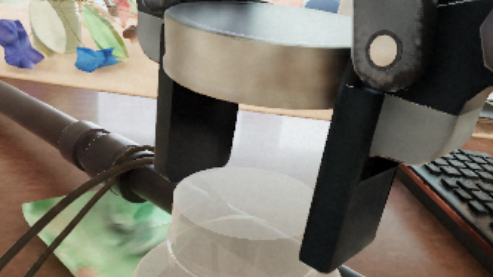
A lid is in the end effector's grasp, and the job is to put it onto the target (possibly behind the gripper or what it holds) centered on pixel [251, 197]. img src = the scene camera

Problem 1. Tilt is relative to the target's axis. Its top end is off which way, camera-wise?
Toward the camera.
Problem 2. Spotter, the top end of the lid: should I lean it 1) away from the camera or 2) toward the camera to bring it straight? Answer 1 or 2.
1
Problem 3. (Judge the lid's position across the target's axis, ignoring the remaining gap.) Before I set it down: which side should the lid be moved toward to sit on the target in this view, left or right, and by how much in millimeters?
Left, 2 millimeters
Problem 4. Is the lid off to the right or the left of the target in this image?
The right
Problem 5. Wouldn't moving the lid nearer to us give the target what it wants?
No
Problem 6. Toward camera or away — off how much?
1 mm toward the camera.
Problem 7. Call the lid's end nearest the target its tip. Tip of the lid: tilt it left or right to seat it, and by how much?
Left by 2.6°
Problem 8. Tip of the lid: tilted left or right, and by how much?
Right by 2.6°
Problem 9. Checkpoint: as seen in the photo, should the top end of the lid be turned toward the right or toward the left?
right
